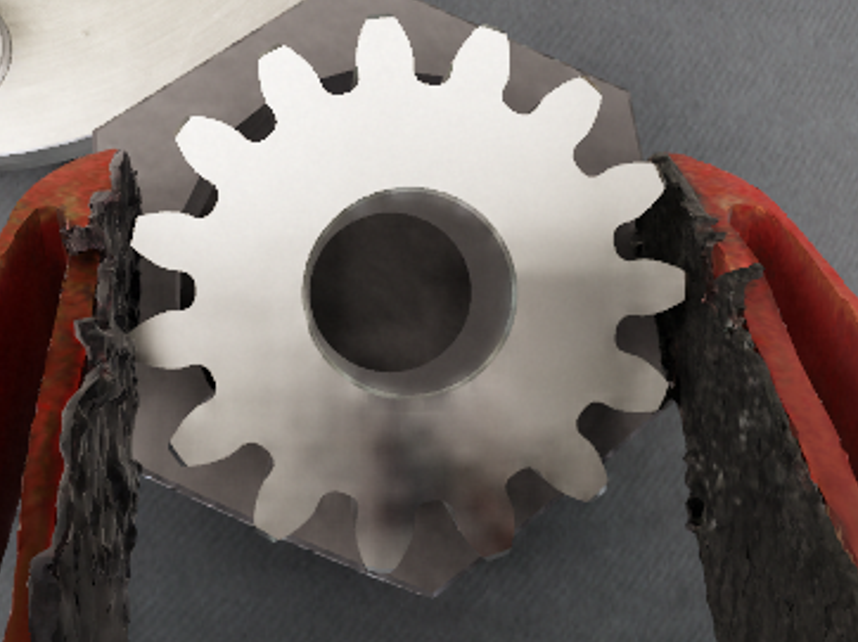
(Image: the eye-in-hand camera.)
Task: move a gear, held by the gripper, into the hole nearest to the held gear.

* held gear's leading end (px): x=390, y=292
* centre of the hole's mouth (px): x=391, y=267
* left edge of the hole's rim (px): x=173, y=260
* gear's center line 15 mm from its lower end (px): x=401, y=292
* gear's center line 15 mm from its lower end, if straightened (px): x=416, y=258
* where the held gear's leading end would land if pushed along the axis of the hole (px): x=376, y=310
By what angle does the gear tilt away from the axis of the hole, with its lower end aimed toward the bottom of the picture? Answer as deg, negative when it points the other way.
-10.8
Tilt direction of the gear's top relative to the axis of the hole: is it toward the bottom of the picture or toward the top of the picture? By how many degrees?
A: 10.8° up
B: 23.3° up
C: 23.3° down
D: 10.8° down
D
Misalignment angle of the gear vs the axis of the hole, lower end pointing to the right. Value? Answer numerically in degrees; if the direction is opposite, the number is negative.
4.8
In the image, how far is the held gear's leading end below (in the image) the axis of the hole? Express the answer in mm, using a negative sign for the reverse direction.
4.5
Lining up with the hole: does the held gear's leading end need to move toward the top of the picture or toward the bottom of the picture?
up
